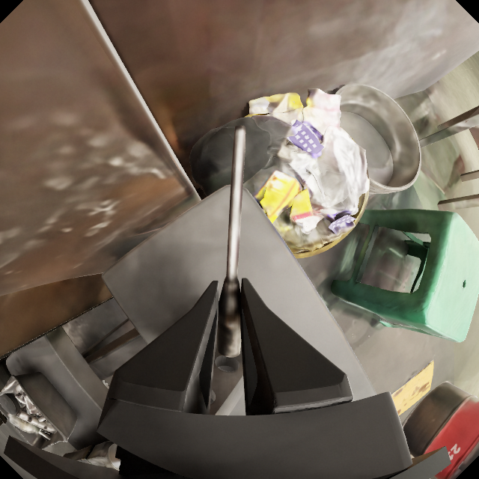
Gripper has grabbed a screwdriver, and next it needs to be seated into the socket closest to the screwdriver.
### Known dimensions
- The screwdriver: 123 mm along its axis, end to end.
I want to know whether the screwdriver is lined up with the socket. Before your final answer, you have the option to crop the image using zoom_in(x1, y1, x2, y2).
zoom_in(170, 270, 290, 390)
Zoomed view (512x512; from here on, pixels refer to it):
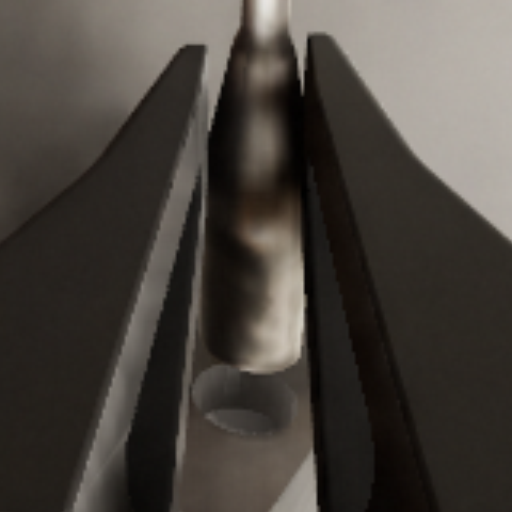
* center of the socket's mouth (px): (244, 398)
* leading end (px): (249, 343)
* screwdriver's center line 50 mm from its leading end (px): (267, 24)
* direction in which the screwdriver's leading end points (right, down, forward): [-0.06, 0.97, 0.23]
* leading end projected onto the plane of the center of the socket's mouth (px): (248, 373)
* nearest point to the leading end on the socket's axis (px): (246, 368)
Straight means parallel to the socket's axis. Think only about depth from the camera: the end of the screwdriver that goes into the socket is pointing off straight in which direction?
Toward the camera
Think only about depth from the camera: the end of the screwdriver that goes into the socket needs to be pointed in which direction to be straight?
Away from the camera
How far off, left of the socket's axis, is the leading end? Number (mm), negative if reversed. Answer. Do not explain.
-0.3
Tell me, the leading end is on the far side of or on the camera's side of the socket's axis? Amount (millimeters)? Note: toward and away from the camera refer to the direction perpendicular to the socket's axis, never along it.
far side, 4.9 mm
